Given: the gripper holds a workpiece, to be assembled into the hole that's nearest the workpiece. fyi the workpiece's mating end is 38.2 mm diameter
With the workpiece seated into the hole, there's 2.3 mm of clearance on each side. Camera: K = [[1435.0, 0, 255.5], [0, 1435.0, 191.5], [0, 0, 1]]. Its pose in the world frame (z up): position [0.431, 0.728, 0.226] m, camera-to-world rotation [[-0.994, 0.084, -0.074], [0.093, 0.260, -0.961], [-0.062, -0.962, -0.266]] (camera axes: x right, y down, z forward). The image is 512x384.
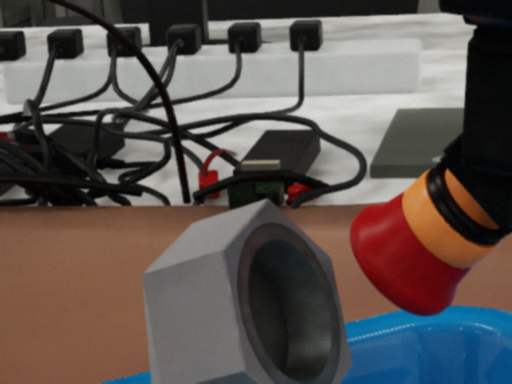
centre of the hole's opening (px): (291, 310)
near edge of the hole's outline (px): (252, 321)
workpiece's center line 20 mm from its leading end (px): (438, 228)
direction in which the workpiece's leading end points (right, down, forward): [-0.61, 0.60, 0.52]
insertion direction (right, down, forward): [-0.81, 0.27, 0.52]
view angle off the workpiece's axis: 61°
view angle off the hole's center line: 58°
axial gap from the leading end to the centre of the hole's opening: 25.0 mm
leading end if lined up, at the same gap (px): (363, 290)
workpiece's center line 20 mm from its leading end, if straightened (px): (452, 251)
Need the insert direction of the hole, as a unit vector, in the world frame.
[0.79, -0.51, -0.35]
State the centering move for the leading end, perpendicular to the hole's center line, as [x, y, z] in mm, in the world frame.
[12.2, 18.5, 0.5]
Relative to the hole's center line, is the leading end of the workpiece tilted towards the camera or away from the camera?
away
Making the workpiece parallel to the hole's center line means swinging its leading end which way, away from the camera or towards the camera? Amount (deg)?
towards, 5°
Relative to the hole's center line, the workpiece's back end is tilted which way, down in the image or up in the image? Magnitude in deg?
up, 22°
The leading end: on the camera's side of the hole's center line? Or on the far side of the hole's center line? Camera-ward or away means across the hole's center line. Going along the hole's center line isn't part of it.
far side
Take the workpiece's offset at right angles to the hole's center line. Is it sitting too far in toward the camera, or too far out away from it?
Too far out away from it
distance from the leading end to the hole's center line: 22.1 mm
